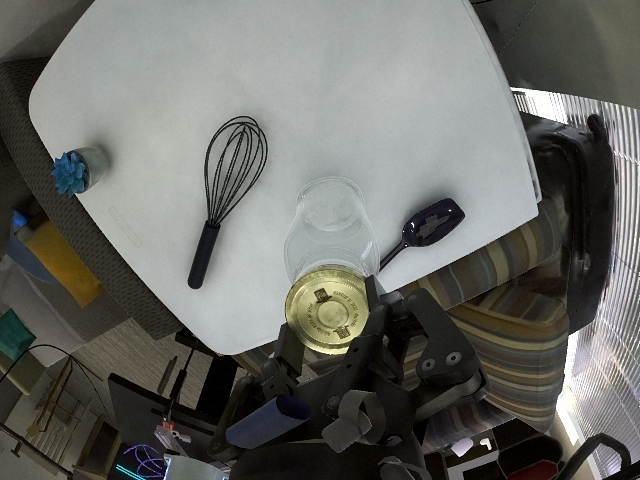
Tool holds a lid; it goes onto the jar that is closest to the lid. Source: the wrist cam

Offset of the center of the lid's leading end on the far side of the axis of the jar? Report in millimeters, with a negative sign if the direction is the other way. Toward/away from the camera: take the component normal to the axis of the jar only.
0.1
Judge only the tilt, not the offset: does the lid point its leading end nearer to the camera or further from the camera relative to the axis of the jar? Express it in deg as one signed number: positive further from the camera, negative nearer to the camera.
15
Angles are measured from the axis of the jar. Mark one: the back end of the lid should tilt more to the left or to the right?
right
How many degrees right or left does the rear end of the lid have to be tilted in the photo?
7° right.
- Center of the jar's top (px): [332, 291]
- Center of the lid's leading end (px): [333, 308]
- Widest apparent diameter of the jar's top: 79 px
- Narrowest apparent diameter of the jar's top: 62 px
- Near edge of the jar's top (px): [331, 258]
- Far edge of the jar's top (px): [332, 320]
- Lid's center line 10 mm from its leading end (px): [331, 314]
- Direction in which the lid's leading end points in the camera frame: [0.15, -0.22, 0.96]
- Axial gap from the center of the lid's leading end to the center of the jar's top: 18.5 mm
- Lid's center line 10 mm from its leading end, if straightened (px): [333, 317]
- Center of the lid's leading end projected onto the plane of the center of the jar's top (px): [333, 292]
